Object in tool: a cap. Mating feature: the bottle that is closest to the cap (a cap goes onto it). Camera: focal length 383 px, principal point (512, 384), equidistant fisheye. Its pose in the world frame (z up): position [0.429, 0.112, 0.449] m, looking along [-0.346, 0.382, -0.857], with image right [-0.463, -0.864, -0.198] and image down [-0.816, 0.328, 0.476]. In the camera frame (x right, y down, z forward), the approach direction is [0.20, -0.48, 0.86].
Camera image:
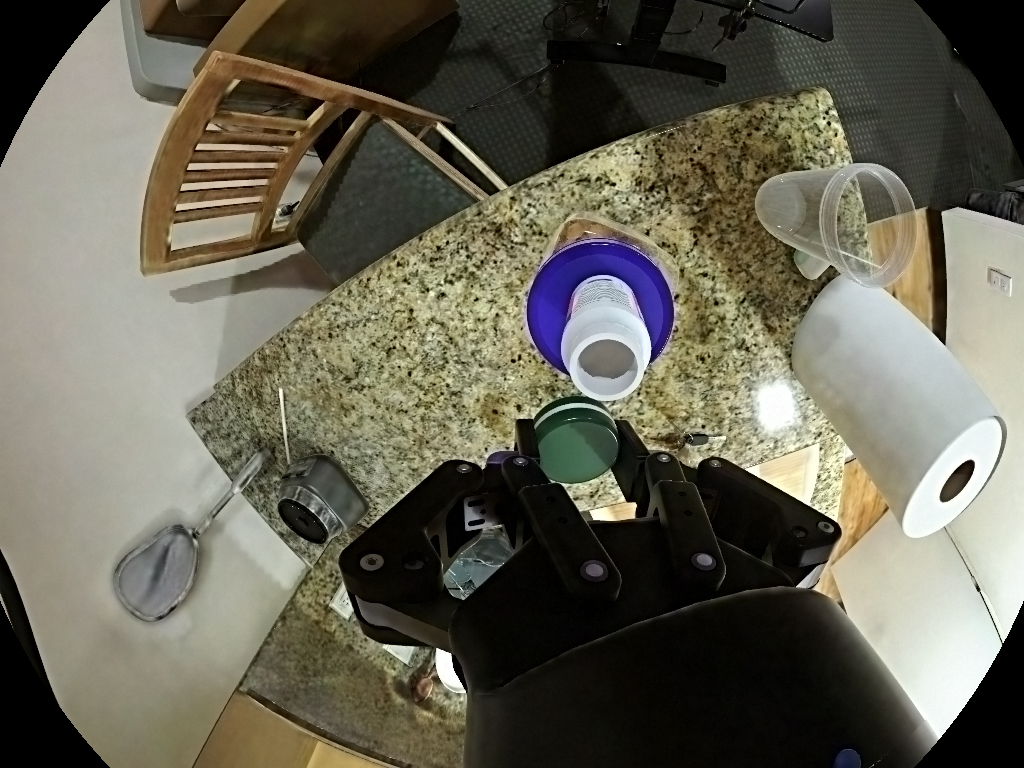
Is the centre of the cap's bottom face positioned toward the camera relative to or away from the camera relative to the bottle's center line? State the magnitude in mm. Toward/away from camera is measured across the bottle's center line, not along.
away, 16 mm

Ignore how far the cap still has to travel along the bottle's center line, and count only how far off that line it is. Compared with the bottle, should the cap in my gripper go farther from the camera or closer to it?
It should go closer to the camera.

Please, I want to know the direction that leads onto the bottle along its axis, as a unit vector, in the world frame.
[0.00, 0.00, -1.00]

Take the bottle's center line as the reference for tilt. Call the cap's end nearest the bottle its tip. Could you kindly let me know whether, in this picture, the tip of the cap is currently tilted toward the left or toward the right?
The tip is tilted toward the left.

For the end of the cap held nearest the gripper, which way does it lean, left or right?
right

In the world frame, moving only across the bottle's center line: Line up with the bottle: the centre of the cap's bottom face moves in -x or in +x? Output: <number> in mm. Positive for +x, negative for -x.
+8

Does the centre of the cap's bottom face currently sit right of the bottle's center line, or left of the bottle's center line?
left

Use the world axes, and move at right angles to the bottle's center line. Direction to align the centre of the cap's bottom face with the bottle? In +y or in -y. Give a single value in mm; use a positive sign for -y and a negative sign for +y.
+20

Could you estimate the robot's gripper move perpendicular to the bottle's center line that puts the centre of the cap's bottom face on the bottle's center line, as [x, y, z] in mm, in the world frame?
[8.3, -20.3, 0.0]
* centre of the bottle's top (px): (607, 368)
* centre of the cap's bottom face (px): (572, 431)
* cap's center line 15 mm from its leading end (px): (576, 454)
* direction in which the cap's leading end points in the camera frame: [0.00, -0.53, 0.85]
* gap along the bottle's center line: 33 mm
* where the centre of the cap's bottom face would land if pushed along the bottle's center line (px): (576, 395)
